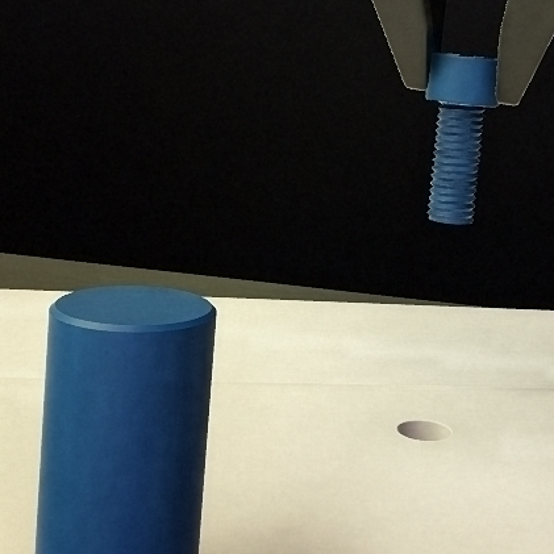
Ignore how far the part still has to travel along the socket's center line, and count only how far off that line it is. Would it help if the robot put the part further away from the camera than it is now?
No
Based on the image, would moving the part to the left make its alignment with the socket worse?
No
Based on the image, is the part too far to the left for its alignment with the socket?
No
